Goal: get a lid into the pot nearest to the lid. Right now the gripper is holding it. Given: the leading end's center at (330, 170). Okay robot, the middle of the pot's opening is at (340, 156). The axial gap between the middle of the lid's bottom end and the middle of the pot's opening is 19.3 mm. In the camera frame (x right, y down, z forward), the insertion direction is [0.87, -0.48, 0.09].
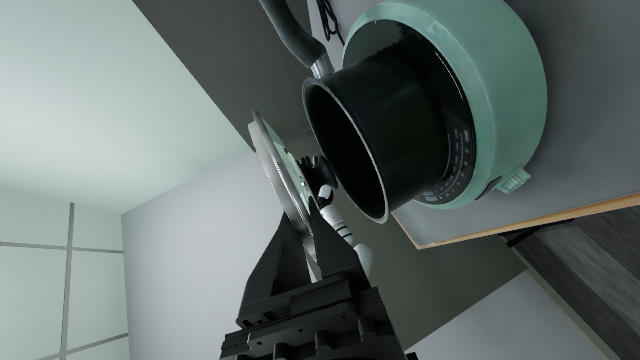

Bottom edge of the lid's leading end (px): (338, 185)
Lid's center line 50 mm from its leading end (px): (294, 188)
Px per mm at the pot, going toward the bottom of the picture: 0.8
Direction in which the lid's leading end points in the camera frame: [0.89, -0.44, 0.12]
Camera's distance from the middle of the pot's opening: 24.9 cm
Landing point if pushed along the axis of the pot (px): (344, 163)
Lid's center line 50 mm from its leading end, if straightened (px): (295, 190)

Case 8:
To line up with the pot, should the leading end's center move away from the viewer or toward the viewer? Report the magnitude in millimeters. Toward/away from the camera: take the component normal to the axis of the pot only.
Can't tell exactly from this view: probably between 4 mm toward and 18 mm away. A closer look or another angle would help.

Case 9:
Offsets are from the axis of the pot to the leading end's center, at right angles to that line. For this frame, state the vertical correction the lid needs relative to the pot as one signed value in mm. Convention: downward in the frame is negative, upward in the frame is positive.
+10 mm
